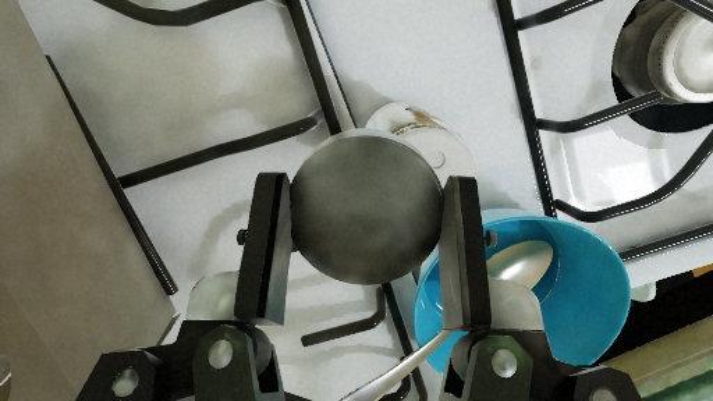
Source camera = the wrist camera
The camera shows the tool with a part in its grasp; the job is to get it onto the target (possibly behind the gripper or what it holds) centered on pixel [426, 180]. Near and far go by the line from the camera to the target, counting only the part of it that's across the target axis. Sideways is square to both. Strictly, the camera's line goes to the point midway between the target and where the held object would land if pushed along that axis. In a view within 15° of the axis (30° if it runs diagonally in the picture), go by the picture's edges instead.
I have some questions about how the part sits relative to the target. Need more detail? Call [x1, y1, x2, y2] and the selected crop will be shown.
[210, 30, 570, 390]
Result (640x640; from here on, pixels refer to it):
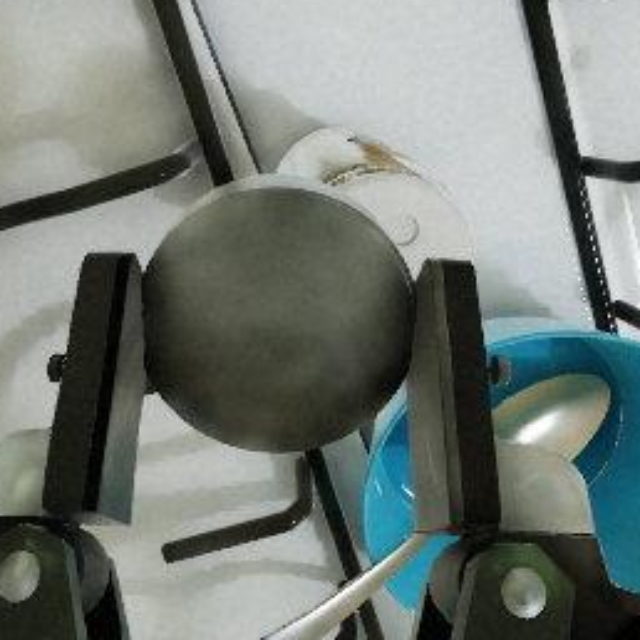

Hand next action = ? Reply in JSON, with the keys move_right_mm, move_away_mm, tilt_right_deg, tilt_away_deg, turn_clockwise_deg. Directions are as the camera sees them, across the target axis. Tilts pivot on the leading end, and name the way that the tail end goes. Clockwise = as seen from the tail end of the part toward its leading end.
{"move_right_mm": 21.8, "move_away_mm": 9.7, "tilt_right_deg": 1, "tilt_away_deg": 0, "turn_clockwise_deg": 0}

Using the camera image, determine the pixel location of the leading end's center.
(275, 302)

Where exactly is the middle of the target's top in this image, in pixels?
(384, 267)

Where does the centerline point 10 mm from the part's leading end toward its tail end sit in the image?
(276, 322)

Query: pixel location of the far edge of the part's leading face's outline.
(318, 408)

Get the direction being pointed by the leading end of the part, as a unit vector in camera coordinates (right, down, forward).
[0.01, -0.33, 0.94]

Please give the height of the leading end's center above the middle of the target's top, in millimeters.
25 mm

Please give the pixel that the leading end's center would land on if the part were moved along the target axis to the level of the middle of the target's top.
(272, 261)
